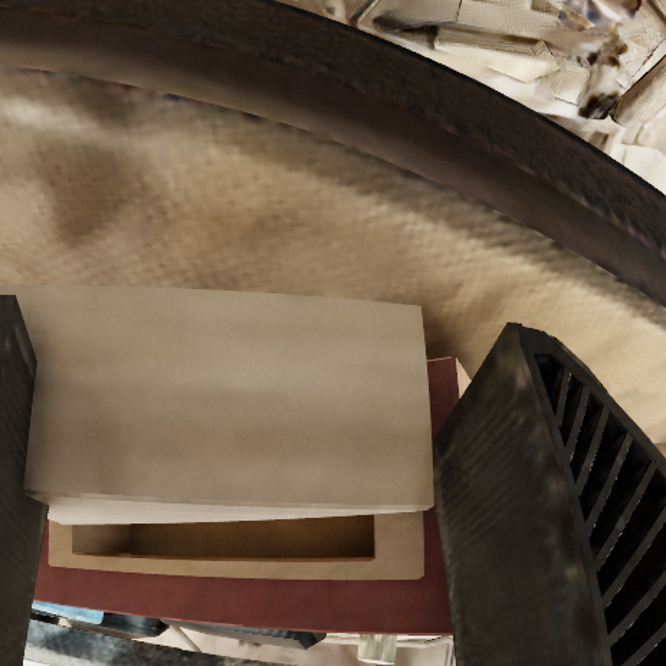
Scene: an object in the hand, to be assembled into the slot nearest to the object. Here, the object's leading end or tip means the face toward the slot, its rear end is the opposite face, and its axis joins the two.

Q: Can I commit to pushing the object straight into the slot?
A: Not yet. Tilt the object's rear end 9 deg to the near side, pivoting on its leading end. Move the object 9.0 mm toward the bottom of the picture and 18.3 mm to the far side. Then slide it straight in.
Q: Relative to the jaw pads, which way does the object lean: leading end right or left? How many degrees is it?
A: Right, 44 deg
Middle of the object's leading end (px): (201, 441)
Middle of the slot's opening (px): (198, 493)
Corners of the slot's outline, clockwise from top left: (75, 444), (369, 406), (374, 561), (71, 554)
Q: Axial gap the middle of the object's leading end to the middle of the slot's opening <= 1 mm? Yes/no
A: No
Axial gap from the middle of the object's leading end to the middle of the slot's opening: 27.9 mm
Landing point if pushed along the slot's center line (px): (285, 462)
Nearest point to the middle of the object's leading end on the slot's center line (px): (102, 481)
